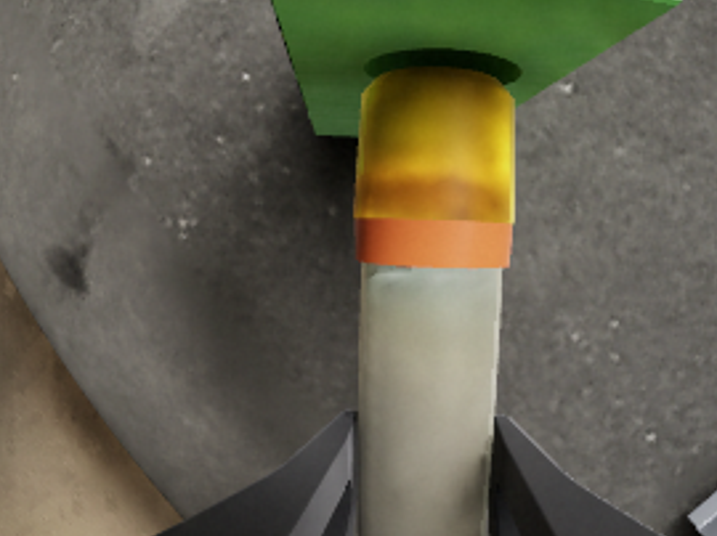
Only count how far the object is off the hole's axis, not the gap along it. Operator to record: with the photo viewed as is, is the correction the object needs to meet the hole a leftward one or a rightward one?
Rightward

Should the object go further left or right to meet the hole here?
right

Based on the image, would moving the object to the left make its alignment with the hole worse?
Yes
